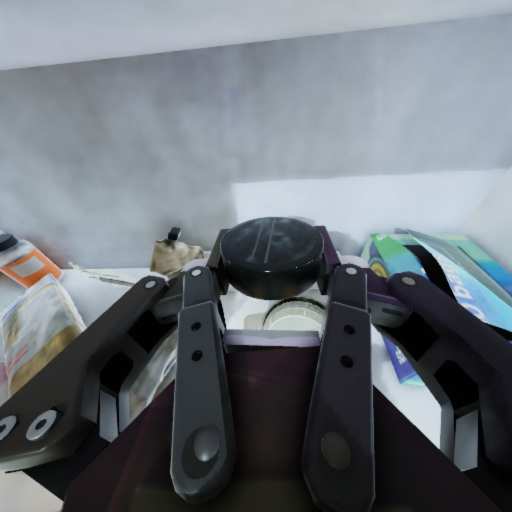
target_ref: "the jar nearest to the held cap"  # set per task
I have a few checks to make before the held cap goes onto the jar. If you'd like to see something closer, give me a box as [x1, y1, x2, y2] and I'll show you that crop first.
[150, 220, 390, 460]
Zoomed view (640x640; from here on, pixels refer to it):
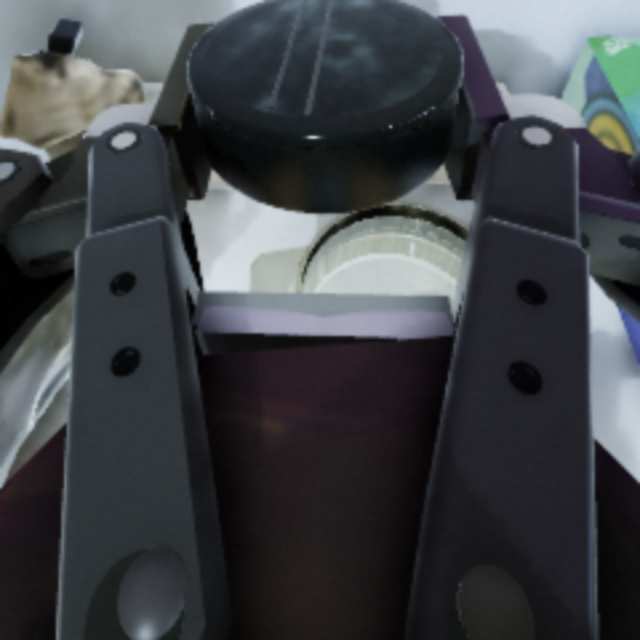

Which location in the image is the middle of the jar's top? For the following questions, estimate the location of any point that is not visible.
(406, 295)

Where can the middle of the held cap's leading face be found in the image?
(324, 120)

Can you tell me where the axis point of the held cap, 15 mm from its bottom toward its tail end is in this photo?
(322, 64)

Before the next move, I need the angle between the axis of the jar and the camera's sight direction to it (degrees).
26.4 deg

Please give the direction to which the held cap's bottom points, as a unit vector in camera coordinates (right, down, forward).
[0.08, 0.81, 0.59]

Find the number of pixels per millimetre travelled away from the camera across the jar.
4.5

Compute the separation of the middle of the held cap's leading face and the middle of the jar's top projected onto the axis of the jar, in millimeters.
24.9 mm

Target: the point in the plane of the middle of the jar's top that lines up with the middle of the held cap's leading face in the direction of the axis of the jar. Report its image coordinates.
(325, 187)

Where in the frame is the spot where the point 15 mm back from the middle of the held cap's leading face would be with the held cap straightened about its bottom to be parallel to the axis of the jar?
(323, 69)

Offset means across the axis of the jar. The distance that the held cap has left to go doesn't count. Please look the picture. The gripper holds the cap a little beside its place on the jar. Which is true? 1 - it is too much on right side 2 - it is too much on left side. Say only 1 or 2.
2

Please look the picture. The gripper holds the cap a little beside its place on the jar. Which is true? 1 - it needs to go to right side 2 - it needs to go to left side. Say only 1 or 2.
1

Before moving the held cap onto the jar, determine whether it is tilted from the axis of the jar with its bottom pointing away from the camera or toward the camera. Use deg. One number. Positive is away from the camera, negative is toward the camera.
-6.7

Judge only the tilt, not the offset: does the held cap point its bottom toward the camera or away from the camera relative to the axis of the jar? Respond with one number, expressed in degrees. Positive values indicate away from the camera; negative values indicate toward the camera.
-6.7

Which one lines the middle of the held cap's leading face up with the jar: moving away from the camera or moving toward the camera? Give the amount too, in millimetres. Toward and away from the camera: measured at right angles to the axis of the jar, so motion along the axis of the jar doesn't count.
Toward, 25.8 mm

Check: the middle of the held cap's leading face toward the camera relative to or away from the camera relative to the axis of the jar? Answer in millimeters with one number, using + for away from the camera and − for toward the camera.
+25.8

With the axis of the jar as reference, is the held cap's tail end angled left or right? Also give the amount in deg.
Left, 1.6 deg
